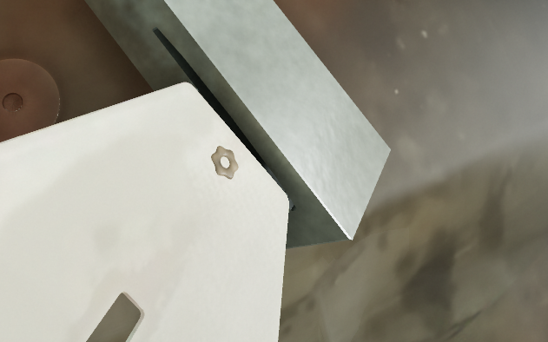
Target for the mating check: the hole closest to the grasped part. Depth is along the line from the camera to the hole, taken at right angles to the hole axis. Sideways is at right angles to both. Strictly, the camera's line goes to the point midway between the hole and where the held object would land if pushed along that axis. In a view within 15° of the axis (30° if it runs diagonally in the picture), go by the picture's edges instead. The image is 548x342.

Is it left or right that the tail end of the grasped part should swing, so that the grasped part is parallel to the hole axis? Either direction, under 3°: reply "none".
left
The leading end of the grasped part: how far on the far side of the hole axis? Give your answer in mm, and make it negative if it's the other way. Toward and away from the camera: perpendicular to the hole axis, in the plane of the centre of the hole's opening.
-3
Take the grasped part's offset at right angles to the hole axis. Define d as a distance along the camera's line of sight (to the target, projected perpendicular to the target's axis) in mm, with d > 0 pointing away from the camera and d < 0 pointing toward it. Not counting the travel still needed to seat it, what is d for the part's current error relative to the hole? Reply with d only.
-3
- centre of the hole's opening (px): (225, 117)
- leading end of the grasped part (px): (236, 135)
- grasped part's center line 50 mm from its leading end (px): (116, 324)
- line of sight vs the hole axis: 47°
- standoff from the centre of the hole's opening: 5 mm
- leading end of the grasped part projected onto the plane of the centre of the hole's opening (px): (246, 125)
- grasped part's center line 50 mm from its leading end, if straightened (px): (88, 298)
